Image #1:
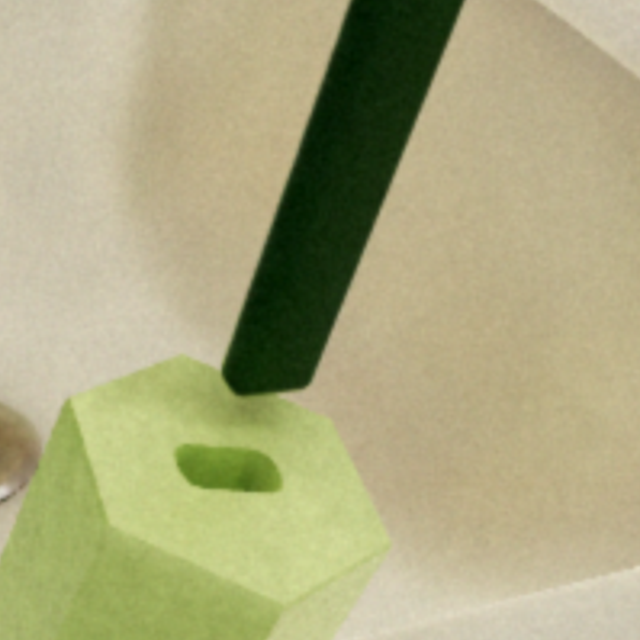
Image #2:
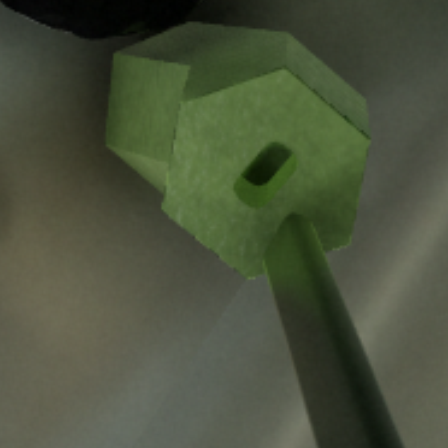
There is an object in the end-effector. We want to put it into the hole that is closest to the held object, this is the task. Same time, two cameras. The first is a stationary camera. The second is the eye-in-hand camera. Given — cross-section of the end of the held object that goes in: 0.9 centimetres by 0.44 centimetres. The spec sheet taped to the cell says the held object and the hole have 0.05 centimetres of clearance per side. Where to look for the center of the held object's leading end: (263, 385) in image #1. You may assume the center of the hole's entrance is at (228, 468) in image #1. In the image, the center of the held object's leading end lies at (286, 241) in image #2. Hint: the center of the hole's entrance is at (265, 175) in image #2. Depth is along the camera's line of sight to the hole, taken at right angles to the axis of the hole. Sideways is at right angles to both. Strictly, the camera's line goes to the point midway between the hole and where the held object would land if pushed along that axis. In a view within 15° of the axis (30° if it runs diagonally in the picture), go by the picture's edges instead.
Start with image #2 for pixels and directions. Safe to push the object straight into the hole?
No. Swing the object's tail end 5° left, pivoting on its leading end. Twist it 11° clockwise, as seen from its tail end. Move the object 3 mm left and 9 mm up in the image. Then push it straight in.
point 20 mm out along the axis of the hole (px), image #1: (319, 294)
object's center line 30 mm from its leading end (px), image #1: (371, 97)
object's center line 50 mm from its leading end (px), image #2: (320, 336)
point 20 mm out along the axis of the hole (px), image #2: (262, 208)
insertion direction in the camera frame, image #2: [-0.07, -0.33, 0.94]
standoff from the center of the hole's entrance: 3 mm
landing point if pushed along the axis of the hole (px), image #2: (287, 235)
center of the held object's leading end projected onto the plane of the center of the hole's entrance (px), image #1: (249, 411)
